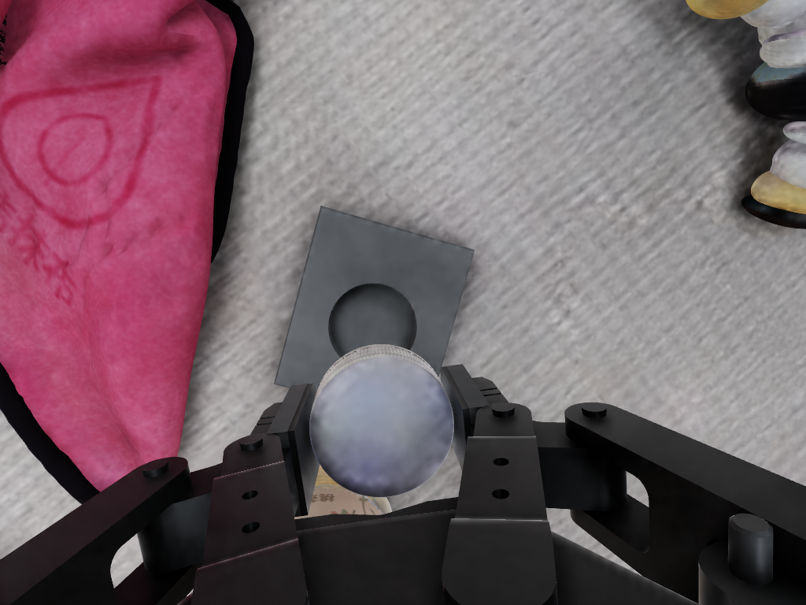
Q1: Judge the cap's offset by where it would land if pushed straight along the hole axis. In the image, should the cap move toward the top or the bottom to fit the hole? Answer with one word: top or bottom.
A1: top
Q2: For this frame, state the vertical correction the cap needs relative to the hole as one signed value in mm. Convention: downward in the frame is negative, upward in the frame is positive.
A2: +14 mm
